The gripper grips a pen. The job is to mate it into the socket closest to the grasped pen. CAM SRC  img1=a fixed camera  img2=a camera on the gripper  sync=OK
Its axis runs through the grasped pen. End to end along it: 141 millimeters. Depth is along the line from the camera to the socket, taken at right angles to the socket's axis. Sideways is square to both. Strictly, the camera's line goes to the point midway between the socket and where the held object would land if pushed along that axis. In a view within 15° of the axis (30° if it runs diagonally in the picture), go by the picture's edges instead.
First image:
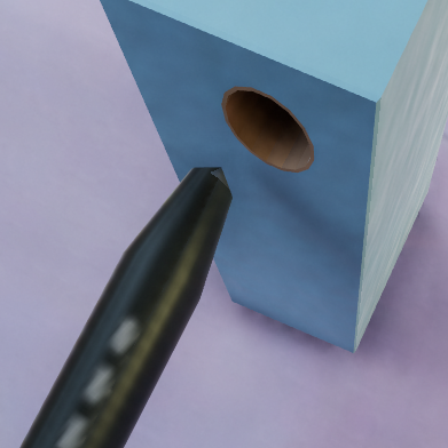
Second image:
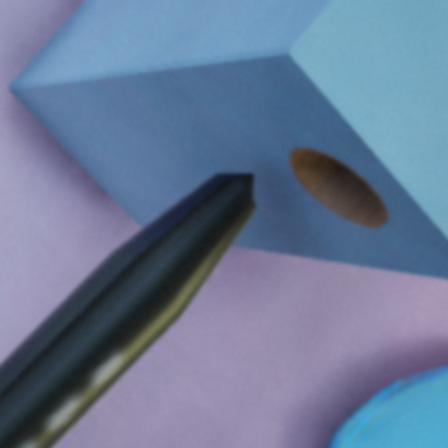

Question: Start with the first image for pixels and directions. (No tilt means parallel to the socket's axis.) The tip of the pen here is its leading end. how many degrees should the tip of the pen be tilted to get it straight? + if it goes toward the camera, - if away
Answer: -4°
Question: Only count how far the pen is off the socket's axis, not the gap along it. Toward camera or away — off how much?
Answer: 7 mm away from the camera.
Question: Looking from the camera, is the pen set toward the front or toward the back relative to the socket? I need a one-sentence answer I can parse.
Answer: It is set toward the back.
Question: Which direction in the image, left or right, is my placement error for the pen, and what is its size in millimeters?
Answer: Left, 3 mm
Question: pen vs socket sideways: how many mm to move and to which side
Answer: 3 mm, right
